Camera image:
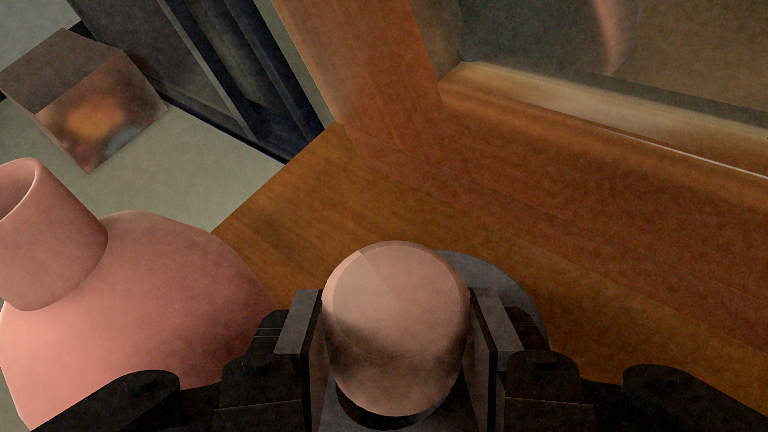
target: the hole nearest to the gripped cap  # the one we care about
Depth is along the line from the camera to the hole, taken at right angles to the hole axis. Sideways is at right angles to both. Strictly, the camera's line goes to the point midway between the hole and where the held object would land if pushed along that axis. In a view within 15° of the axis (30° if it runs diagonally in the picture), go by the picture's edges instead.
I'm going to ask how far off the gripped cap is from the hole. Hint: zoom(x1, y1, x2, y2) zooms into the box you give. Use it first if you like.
zoom(250, 132, 550, 432)
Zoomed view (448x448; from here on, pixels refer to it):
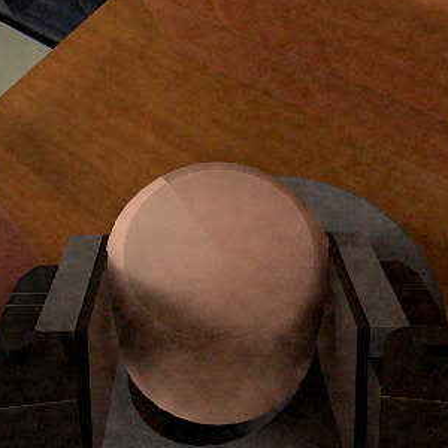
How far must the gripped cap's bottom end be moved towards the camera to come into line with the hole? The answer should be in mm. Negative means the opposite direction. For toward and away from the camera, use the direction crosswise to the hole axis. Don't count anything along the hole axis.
-1.6
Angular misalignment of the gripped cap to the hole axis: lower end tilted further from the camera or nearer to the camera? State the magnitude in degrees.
Further, 19°
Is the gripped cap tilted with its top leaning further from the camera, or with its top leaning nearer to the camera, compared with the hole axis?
Nearer
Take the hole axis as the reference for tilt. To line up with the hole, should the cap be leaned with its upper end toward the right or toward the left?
Its upper end should be leaned toward the left.
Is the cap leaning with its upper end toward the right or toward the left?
Its upper end is leaning toward the right.
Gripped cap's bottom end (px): (216, 325)
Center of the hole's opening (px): (217, 352)
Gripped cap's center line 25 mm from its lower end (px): (218, 258)
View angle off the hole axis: 37°
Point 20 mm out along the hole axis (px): (175, 290)
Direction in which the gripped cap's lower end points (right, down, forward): [0.01, 0.57, 0.82]
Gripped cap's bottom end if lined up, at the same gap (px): (200, 327)
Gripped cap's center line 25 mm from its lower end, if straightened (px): (160, 240)
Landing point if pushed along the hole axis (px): (233, 350)
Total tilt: 23°
